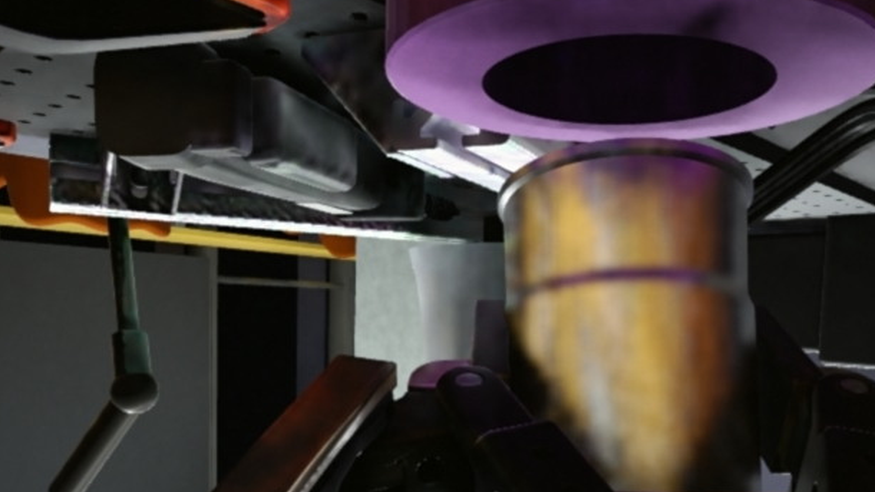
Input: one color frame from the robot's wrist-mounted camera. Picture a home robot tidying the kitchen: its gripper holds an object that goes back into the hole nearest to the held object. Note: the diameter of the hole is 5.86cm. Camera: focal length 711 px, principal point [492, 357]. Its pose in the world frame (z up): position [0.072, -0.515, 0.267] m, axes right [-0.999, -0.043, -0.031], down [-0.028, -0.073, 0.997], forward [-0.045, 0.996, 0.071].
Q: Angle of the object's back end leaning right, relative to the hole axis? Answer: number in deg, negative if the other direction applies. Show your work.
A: Leading end at [621, 201]
50 mm back along its center line: [626, 415]
If it were straight, that would be at [612, 414]
The difference has a component of 13.5 px right
At about 4.47 px/mm, that's 13.5 / 4.47 = 3.0 mm
Its back end leans asin(3.0 / 50) = 3° that way, so its leading end points left
Answer: 3

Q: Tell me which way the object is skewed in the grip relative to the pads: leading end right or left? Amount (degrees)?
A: 0°

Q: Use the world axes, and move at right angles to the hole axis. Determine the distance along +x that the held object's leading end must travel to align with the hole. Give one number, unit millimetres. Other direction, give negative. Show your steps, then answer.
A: Move right ≈ -0.5 mm, along [-0.98, -0.21, 0.00]
Move to the far side ≈ -18.1 mm, along [-0.21, 0.98, 0.00]
x: -0.5 × -0.98 + -18.1 × -0.21 = 4.3 mm
Answer: 4.3

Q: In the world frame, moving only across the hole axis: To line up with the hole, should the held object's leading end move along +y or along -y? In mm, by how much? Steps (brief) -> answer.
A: Move right ≈ -0.5 mm, along [-0.98, -0.21, 0.00]
Move to the far side ≈ -18.1 mm, along [-0.21, 0.98, 0.00]
y: -0.5 × -0.21 + -18.1 × 0.98 = -17.6 mm
Answer: -y, 17.6 mm

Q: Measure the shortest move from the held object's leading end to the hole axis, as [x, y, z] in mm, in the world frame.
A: [4.3, -17.6, 0.0]

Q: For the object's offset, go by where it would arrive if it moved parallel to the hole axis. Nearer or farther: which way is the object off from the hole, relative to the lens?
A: Farther

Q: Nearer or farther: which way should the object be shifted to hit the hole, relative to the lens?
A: Nearer

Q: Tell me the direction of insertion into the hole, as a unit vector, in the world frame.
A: [0.00, 0.00, -1.00]

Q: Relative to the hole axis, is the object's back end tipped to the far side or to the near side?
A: near side
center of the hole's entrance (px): [624, 88]
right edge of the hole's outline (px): [774, 85]
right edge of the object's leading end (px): [751, 195]
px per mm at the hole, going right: 4.9
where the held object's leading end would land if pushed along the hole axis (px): [625, 112]
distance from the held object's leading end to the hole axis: 18.1 mm
